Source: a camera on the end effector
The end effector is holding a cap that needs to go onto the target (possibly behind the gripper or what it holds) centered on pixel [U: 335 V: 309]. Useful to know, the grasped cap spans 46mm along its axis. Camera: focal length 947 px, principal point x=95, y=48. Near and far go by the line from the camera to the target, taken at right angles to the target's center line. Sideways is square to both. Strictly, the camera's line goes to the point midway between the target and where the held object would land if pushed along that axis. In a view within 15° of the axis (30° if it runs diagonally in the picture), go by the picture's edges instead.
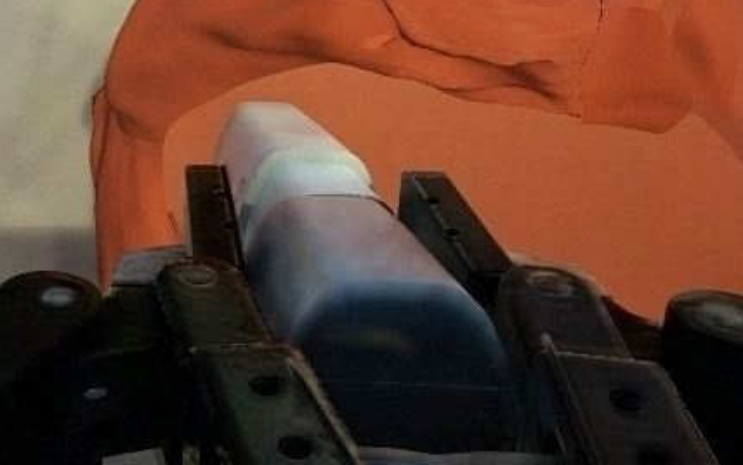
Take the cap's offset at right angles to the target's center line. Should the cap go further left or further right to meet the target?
right
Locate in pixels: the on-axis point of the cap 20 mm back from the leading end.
x=348, y=382
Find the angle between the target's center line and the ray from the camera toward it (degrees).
22
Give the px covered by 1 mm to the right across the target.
5.9
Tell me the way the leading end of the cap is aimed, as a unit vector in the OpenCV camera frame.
[0.05, -0.08, 1.00]
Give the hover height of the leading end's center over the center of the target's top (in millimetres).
5.6
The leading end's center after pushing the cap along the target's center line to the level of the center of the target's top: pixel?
x=315, y=317
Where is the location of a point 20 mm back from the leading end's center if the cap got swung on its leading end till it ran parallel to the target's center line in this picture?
x=347, y=382
